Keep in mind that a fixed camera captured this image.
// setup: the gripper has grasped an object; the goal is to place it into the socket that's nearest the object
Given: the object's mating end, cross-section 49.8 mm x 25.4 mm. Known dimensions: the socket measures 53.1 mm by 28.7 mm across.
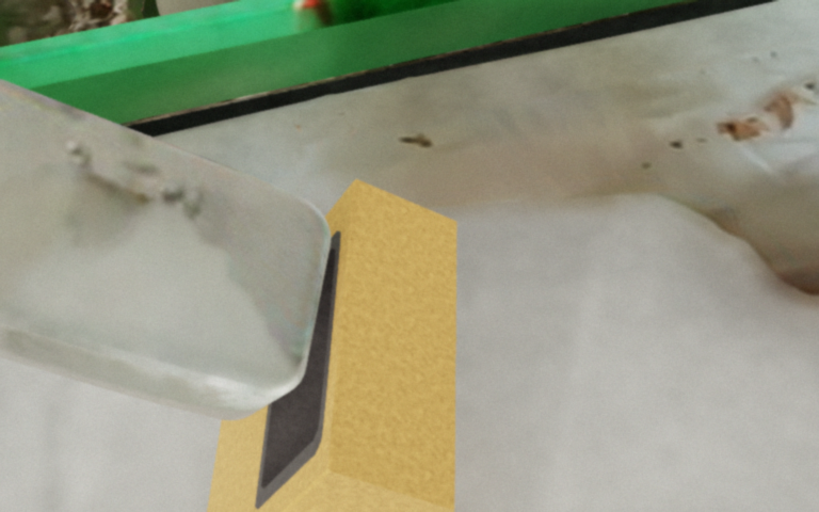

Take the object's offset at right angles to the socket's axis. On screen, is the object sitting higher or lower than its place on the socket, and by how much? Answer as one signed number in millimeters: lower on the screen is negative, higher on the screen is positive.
+9.5 mm
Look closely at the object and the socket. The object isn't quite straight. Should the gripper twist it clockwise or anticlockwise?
anticlockwise
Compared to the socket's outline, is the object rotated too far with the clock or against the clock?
with
